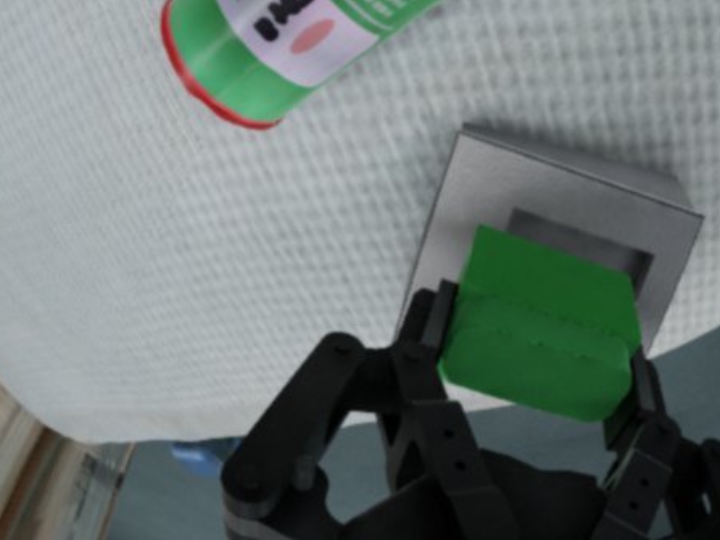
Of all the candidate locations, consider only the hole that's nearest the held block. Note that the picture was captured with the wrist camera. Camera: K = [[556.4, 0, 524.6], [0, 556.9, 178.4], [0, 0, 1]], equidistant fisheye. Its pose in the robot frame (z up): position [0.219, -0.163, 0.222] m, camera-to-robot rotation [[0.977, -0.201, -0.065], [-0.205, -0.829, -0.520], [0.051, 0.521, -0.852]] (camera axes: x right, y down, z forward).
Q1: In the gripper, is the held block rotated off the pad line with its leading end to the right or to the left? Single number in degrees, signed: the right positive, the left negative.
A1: 0

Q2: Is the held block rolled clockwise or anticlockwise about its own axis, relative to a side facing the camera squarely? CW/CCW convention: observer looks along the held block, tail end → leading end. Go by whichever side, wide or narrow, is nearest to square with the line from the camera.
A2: Clockwise

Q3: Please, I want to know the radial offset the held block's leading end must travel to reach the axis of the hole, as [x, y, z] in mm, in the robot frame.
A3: [12.8, -2.5, 0.9]

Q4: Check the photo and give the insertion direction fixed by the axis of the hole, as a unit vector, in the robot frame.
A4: [-0.02, -0.42, -0.91]

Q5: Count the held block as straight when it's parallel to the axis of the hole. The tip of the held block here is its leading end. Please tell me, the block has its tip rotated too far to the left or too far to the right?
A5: Too far to the right.

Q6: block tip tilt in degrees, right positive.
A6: 2

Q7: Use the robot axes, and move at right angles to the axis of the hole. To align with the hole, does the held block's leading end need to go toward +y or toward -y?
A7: -y

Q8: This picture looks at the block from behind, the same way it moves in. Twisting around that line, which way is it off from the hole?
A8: Clockwise.

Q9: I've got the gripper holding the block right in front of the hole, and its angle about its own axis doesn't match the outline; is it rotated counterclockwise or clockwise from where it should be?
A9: It's rotated 2° clockwise from where it should be.

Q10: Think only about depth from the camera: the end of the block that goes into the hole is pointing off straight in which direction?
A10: Toward the camera

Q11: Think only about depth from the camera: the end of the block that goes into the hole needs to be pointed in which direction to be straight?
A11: Away from the camera

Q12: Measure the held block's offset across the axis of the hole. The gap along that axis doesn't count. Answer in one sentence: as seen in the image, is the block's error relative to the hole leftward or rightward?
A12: Its error is leftward.

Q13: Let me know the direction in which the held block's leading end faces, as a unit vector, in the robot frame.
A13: [0.07, -0.16, -0.98]

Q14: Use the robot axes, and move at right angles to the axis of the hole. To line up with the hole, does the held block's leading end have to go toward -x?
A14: No

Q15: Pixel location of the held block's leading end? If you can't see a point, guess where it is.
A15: (529, 308)

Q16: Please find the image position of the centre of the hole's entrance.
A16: (560, 297)

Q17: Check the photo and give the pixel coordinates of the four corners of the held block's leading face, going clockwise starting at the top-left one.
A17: (479, 223), (630, 275), (570, 378), (436, 336)

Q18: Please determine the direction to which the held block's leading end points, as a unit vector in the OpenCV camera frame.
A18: [0.05, -0.40, 0.92]

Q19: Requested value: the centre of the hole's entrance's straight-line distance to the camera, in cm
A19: 23.5 cm

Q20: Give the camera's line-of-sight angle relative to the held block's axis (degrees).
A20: 37 deg

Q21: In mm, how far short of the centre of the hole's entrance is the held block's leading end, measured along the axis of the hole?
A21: 14.1 mm

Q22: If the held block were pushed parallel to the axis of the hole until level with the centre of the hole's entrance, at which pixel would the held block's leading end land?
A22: (529, 297)

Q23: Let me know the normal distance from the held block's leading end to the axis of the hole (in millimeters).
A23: 13.1 mm
